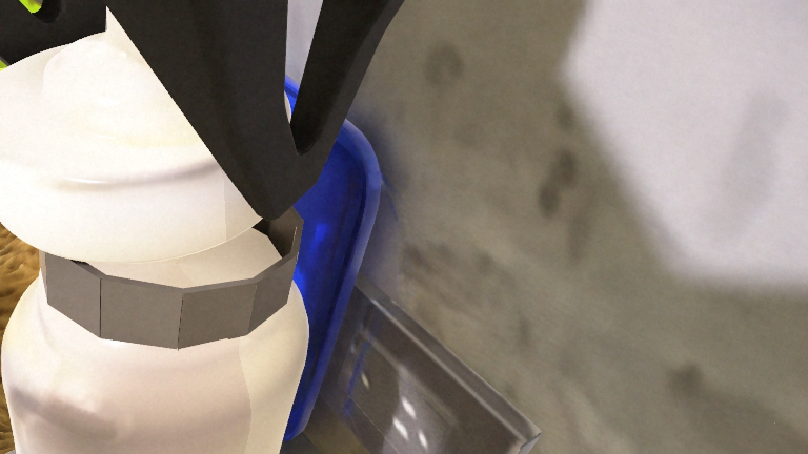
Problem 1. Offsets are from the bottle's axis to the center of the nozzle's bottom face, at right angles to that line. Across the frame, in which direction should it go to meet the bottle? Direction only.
right

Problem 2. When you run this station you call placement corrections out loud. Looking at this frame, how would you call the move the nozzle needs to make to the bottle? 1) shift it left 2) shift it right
2

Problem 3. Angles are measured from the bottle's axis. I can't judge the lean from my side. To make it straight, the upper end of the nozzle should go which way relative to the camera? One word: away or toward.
away

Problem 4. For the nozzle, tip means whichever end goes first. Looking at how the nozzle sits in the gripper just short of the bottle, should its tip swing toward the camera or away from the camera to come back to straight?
Its tip should swing 8° toward the camera.

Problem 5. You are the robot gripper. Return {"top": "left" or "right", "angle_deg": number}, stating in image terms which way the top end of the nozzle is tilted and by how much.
{"top": "left", "angle_deg": 7}

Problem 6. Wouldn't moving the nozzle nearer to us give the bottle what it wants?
Yes

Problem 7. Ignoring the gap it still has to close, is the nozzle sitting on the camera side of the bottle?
No
